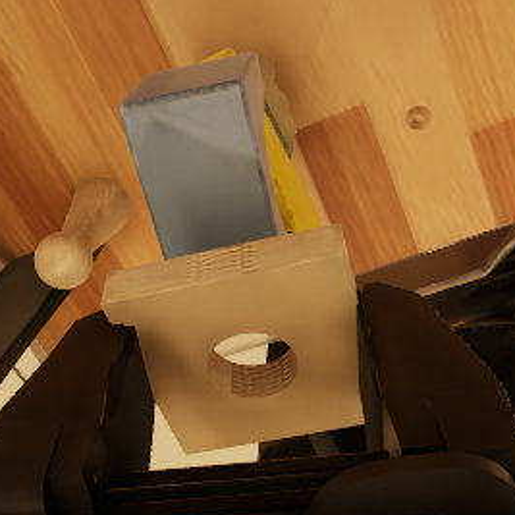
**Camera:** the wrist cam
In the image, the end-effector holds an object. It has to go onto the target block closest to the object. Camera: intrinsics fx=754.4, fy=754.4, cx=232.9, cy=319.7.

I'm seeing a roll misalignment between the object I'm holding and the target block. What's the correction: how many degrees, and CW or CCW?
3° CW
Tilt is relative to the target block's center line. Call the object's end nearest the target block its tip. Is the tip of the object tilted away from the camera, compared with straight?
No
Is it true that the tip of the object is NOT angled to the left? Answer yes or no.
no
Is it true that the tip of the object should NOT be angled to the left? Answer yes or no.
yes
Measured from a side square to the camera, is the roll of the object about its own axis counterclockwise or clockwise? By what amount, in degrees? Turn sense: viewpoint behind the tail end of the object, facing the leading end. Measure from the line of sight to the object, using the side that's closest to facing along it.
Counterclockwise, 15 degrees
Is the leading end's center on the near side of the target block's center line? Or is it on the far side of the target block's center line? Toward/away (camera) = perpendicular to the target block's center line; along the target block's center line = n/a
Far side
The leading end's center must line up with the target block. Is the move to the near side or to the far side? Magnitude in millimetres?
Near side, 2.2 mm
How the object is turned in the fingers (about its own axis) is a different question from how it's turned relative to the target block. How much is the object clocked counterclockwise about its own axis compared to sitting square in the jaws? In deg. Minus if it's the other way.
+10
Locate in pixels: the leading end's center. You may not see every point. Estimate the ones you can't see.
[253, 332]
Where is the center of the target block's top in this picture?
[210, 218]
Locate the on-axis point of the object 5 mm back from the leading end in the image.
[254, 350]
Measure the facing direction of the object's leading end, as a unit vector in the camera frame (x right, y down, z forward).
[0.00, -0.66, 0.75]
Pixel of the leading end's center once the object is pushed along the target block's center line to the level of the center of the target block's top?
[271, 244]
